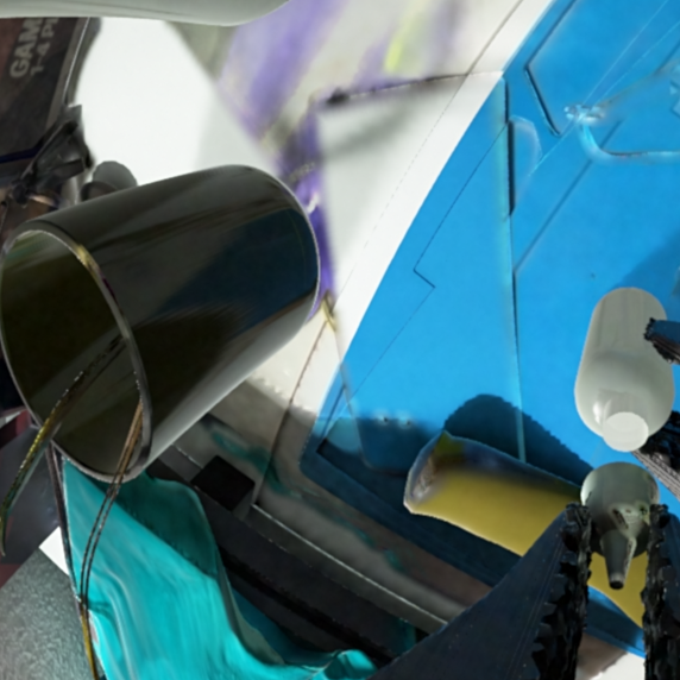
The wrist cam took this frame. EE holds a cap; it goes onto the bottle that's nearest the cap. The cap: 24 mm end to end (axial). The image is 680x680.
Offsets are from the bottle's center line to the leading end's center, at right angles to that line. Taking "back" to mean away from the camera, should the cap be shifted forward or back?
back
